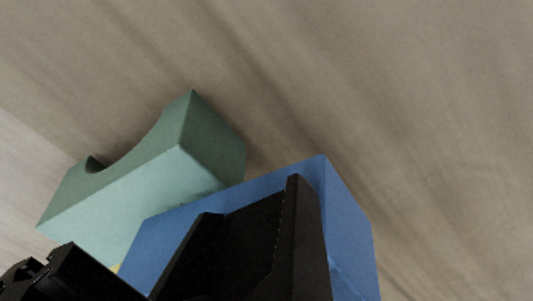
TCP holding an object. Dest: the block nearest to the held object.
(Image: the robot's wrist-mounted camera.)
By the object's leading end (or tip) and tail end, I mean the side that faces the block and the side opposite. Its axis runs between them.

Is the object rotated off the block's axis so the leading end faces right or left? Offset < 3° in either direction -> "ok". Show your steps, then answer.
Leading end at (250, 220)
10 mm back along its center line: (244, 250)
If it were straight, that would be at (249, 251)
The difference has a component of 5.5 px left
At about 3.72 px/mm, that's 5.5 / 3.72 = 1.5 mm
Its tail end leans asin(1.5 / 10) = 9° that way, so its leading end points right
Final answer: Right
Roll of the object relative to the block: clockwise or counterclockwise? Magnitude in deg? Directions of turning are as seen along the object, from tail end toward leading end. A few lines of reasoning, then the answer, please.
Across its leading end, its midline runs from (172, 245) to (349, 188)
Matched to the block, that would run from (174, 247) to (347, 186)
So it's rolled about 2° clockwise
Final answer: 2° clockwise
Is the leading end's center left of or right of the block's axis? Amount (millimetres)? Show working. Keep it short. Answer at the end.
Leading end at (250, 220), block at (135, 218)
Gap along the axis ≈ 5.0 mm
Pushed straight on, it lands at (250, 206)
Its miss has a component of 110.9 px right
Scale that way ≈ 3.35 px/mm
Offset = 110.9 / 3.35 = 33.1 mm
Final answer: 33.1 mm right
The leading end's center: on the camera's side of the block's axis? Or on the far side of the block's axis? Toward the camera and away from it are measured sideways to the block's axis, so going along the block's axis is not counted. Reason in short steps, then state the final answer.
Leading end at (250, 220), block at (135, 218)
Gap along the axis ≈ 5.0 mm
Pushed straight on, it lands at (250, 206)
Its miss has a component of 26.3 px towards the camera
Scale that way ≈ 2.1 px/mm
Offset = 26.3 / 2.1 = 12.5 mm
Final answer: Camera's side
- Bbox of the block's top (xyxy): [31, 143, 246, 271]
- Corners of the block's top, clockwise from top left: (31, 230), (177, 143), (246, 205), (105, 271)
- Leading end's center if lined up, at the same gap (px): (131, 231)
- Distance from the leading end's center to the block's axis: 35.4 mm
